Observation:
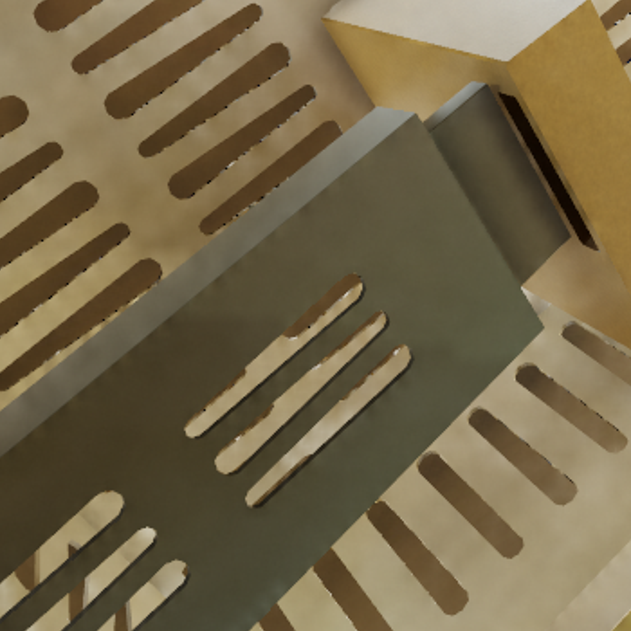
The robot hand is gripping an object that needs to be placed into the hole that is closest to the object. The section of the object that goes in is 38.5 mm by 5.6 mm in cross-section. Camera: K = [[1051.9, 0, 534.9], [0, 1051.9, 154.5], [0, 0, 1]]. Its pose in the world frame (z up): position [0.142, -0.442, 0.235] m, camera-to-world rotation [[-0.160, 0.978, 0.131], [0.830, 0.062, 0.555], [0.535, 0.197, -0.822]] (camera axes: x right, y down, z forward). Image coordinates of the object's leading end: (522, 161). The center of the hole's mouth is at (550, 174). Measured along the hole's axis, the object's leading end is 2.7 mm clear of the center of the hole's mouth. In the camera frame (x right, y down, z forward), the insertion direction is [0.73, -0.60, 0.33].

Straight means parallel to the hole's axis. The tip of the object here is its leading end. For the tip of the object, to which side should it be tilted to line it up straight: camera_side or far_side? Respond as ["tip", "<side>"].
["tip", "camera_side"]
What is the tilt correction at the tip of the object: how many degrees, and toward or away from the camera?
6° toward the camera
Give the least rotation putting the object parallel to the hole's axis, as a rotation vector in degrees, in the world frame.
[5, 4, 1]
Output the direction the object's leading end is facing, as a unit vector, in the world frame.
[-0.65, 0.75, -0.11]
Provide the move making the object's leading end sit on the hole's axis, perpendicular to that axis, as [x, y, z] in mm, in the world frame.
[3.5, 3.1, 2.7]
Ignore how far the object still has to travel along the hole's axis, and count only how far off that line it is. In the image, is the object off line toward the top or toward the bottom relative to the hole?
Toward the top
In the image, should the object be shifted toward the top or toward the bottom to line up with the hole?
Toward the bottom
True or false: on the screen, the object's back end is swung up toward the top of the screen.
False
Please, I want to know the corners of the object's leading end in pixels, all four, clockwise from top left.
(470, 81), (487, 83), (572, 237), (555, 232)
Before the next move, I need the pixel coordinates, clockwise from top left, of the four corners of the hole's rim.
(496, 91), (515, 97), (601, 253), (581, 244)
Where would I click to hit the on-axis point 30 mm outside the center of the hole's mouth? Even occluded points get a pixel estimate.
(435, 271)
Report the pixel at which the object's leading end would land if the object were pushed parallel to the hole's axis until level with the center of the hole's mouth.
(532, 153)
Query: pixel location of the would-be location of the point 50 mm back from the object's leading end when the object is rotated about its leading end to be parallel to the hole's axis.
(320, 328)
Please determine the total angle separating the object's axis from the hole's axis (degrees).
7°
